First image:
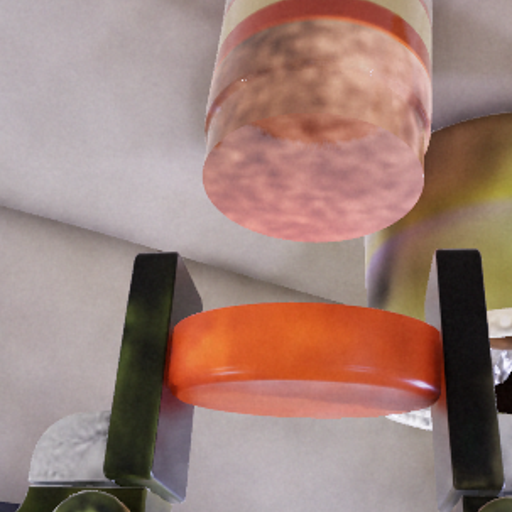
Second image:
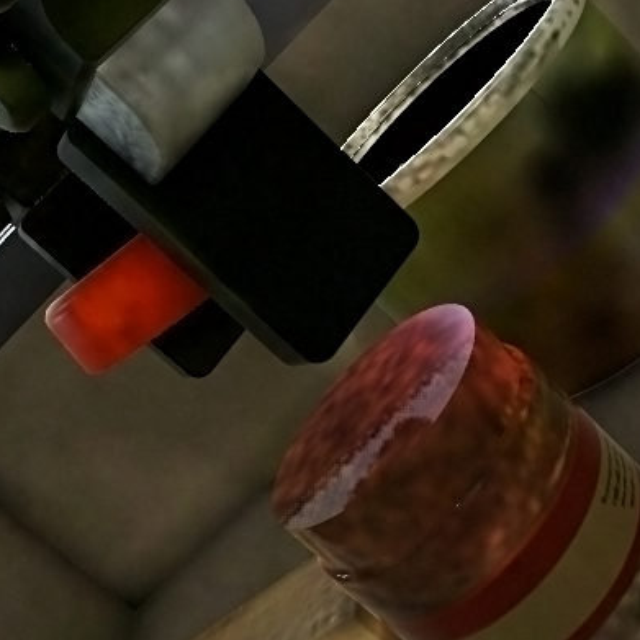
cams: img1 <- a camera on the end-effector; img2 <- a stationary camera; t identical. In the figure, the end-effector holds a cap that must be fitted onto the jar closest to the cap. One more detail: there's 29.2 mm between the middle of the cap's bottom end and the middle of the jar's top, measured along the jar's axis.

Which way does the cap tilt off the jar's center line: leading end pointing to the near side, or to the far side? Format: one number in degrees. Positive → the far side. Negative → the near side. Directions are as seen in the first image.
-9
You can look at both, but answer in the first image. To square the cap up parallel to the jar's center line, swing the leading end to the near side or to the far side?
far side
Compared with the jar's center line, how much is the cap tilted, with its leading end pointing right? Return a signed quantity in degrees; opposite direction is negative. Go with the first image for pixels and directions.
-1
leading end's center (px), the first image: (306, 338)
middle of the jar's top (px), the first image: (311, 186)
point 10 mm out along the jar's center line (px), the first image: (309, 234)
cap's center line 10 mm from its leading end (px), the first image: (305, 399)
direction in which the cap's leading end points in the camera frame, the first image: [0.03, -0.96, 0.29]
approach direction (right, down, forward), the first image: [0.05, -0.90, 0.44]
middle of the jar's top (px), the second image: (368, 409)
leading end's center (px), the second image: (218, 270)
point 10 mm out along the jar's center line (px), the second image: (318, 364)
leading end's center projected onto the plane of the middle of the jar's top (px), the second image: (369, 407)
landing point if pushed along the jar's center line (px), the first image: (313, 187)
